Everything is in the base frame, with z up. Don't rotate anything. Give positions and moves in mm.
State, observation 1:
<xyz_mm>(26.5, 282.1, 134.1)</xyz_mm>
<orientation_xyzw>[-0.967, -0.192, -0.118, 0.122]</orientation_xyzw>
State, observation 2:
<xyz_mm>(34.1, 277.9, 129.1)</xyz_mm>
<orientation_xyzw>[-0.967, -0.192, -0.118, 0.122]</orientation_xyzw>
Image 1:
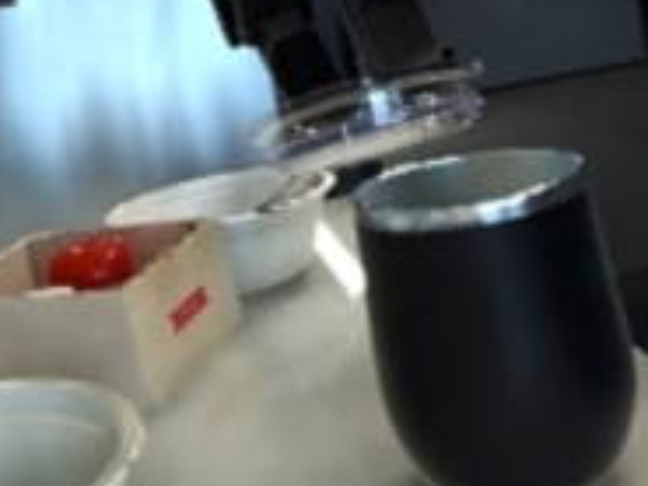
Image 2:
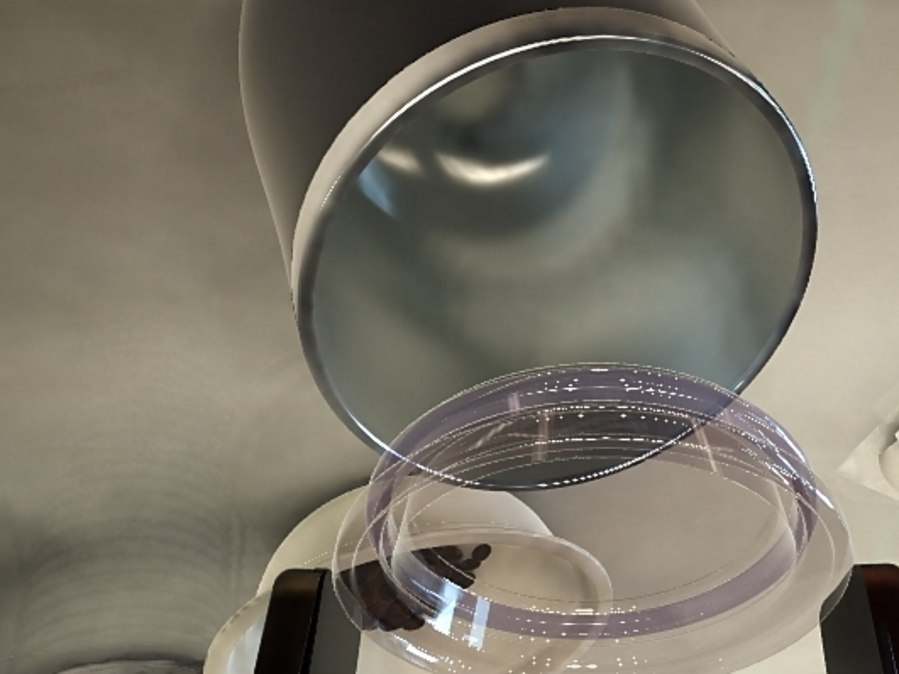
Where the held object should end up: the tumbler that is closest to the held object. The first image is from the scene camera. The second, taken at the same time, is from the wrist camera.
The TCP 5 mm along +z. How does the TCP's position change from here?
(0.0, 0.0, 5.0)
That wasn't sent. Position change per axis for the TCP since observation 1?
(7.6, -4.2, -5.0)
